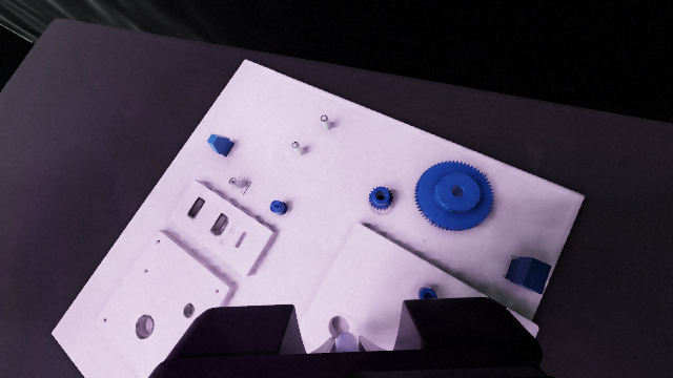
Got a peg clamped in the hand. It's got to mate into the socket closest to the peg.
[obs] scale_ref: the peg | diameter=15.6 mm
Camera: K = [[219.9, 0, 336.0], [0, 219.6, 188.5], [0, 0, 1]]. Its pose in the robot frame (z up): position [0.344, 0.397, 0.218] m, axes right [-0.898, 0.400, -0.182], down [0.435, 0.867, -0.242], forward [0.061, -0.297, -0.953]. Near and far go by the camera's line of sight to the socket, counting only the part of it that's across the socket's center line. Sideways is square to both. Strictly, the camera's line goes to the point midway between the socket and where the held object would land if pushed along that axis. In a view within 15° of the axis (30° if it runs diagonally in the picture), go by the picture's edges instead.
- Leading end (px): (346, 344)
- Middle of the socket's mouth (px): (338, 327)
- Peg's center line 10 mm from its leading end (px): (347, 349)
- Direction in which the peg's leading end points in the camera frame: [0.03, 0.38, 0.92]
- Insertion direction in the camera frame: [0.18, 0.24, 0.95]
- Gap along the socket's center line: 24.2 mm
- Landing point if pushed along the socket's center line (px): (351, 331)
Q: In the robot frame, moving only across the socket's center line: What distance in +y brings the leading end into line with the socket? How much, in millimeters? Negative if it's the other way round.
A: -6.5
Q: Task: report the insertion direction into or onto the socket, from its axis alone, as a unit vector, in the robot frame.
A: [0.00, 0.00, -1.00]
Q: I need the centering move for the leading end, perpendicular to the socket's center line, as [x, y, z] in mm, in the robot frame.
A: [8.0, -6.5, 0.0]
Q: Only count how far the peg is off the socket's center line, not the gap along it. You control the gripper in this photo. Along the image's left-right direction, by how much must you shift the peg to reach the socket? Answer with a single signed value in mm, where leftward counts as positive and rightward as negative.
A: +10.1 mm
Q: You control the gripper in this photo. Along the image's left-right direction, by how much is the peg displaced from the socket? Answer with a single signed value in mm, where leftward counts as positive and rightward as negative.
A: -10.1 mm
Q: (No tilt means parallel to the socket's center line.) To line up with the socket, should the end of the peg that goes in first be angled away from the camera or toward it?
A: toward
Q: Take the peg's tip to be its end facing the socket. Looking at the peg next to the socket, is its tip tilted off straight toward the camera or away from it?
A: Its tip is tilted off away from the camera.
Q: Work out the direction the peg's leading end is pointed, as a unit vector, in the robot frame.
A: [0.20, 0.07, -0.98]
